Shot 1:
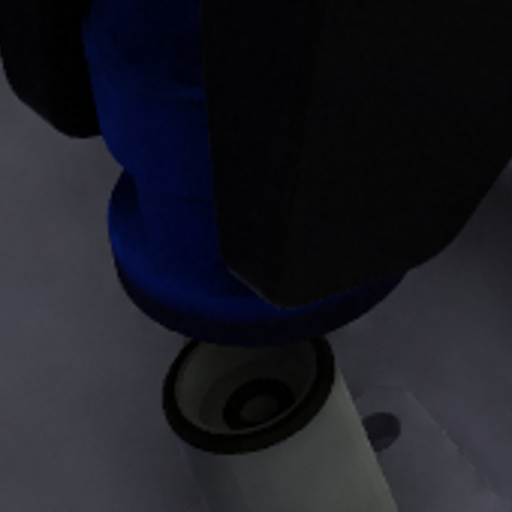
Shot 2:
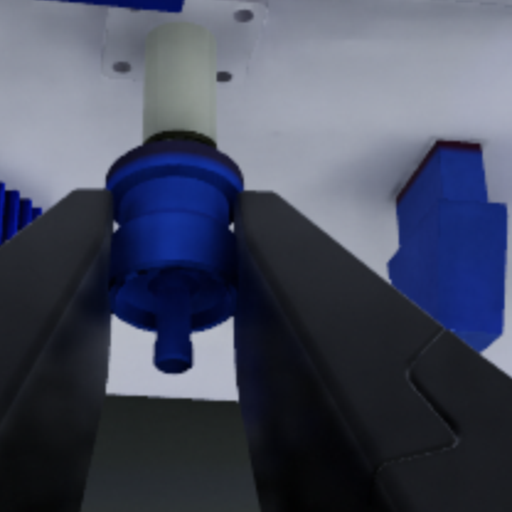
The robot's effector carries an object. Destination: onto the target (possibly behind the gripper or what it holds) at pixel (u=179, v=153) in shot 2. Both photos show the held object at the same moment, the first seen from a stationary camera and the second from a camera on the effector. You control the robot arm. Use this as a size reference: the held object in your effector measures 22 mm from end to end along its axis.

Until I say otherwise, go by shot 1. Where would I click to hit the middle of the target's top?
(246,376)
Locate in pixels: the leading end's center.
(269,249)
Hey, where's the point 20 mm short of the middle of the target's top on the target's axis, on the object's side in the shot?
(129,100)
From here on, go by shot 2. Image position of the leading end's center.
(174,180)
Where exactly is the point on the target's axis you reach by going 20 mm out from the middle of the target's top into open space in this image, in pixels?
(178,323)
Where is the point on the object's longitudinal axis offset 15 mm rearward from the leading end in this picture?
(173,300)
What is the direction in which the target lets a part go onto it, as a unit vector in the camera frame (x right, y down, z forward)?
[0.01, -0.89, 0.46]
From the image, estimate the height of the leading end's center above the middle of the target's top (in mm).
5.4
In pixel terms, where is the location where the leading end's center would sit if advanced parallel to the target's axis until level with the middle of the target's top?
(174,136)
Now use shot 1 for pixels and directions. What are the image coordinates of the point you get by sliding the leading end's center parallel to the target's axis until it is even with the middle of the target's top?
(300,321)
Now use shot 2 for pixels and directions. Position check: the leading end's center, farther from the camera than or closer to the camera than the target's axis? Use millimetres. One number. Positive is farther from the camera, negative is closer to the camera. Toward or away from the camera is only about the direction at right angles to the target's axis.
-3.8
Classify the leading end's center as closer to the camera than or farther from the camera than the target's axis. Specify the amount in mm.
3.8 mm closer
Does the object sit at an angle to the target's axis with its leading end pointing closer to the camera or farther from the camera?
Farther
